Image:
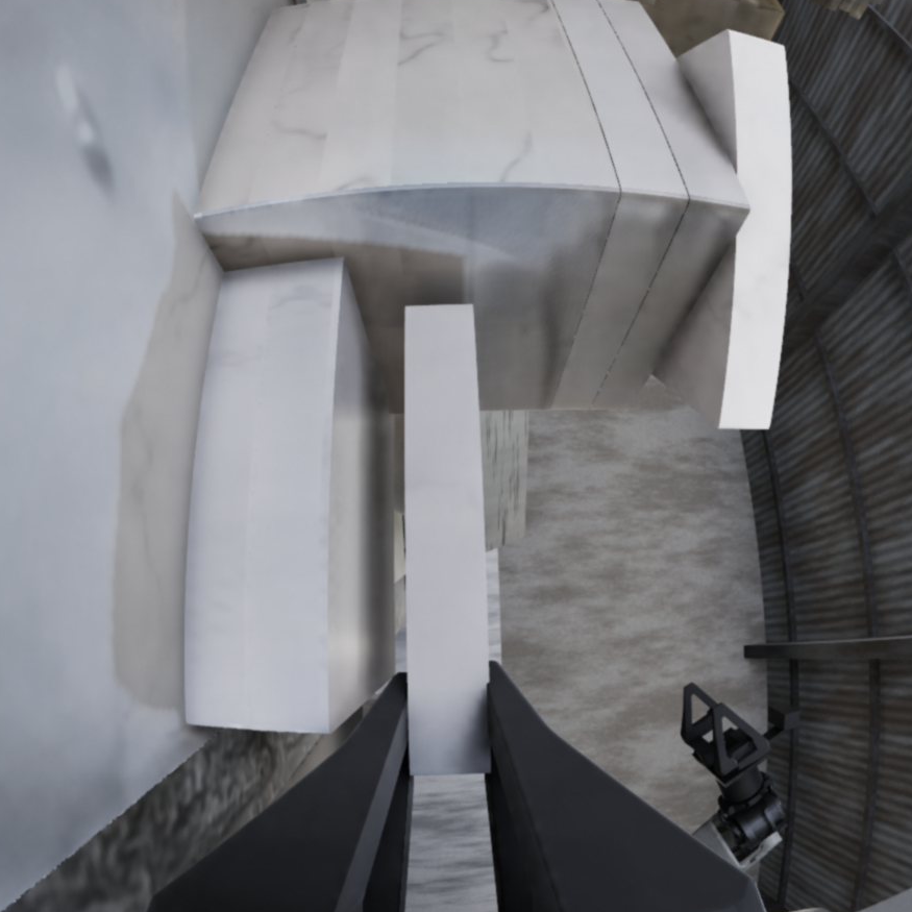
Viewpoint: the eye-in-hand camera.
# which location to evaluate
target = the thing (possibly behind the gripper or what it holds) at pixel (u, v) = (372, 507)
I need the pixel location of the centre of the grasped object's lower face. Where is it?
(420, 547)
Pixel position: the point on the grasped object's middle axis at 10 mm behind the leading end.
(456, 546)
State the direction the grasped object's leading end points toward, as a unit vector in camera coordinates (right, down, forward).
[-1.00, 0.03, 0.02]
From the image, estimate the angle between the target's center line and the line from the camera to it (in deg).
81°
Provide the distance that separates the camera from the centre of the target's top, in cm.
14.7 cm
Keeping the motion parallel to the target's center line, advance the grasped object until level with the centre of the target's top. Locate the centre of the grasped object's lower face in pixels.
(377, 548)
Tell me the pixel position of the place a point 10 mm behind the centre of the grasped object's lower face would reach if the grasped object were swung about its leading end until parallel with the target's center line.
(456, 546)
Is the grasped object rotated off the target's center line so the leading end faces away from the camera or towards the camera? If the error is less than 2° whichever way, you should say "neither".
neither
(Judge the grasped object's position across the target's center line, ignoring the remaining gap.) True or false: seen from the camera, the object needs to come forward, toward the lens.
True
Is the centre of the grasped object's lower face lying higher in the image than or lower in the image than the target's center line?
Lower
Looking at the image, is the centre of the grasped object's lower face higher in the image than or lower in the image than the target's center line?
Lower
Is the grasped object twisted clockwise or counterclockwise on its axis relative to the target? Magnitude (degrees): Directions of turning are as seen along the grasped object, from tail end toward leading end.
Clockwise, 1°
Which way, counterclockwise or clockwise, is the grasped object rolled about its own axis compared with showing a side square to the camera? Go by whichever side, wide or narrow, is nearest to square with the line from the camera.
Clockwise
